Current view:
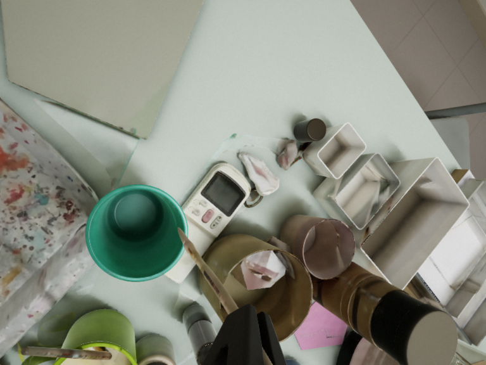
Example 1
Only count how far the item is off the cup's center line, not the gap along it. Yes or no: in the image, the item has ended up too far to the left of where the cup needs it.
No
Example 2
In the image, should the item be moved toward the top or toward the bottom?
Bottom
